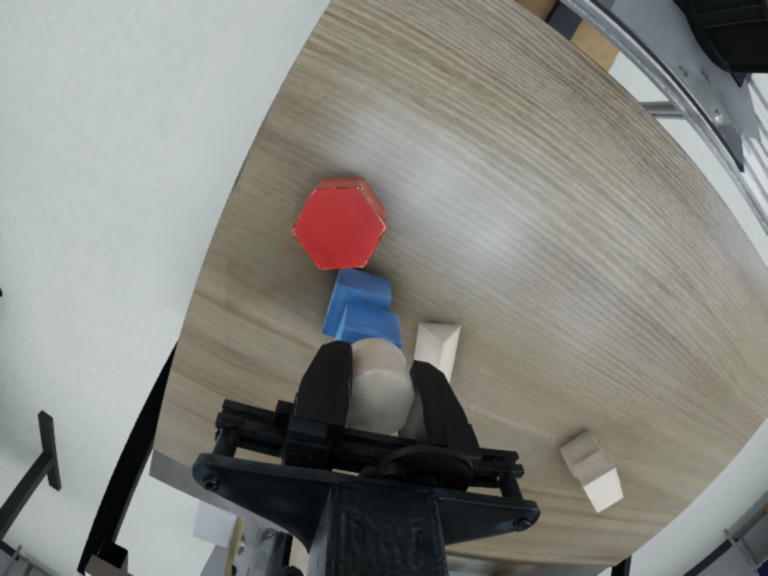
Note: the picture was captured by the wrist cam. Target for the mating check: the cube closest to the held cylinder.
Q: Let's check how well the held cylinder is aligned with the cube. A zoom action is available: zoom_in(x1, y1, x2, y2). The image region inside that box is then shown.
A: zoom_in(300, 290, 470, 460)
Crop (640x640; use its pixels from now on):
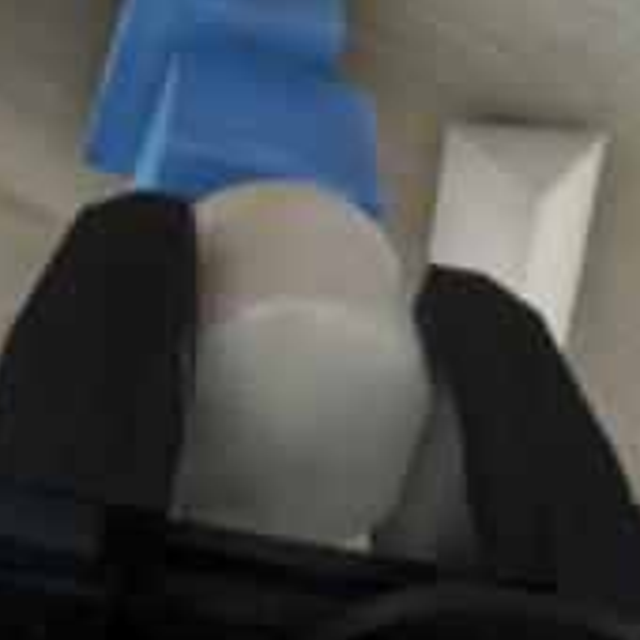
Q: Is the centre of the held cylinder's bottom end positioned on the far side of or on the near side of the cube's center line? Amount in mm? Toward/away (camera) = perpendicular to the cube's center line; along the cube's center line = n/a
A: Near side, 2.2 mm
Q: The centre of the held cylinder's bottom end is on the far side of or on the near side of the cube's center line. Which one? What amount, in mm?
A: Near side, 2.2 mm
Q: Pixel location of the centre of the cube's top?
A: [240, 269]
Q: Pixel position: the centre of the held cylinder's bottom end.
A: [273, 293]
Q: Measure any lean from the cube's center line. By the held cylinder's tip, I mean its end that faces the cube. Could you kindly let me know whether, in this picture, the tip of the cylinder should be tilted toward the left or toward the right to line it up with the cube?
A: The tip should be tilted toward the right.
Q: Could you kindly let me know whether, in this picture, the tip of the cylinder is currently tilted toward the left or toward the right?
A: The tip is tilted toward the left.
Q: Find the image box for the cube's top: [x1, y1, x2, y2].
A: [100, 138, 389, 387]
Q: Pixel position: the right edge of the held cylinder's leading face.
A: [399, 292]
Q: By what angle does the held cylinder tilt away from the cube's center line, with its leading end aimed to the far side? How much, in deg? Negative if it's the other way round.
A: 7
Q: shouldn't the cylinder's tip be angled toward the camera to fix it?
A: yes
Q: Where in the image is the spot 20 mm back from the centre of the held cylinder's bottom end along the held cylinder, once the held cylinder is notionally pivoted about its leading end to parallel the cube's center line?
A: [273, 401]
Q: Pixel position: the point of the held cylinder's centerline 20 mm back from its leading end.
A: [283, 381]
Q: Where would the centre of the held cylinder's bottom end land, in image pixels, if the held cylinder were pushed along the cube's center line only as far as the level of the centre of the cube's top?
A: [273, 255]
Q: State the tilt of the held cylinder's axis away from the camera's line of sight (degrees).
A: 27 degrees
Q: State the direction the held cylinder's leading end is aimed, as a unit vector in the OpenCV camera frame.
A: [-0.08, -0.26, 0.96]
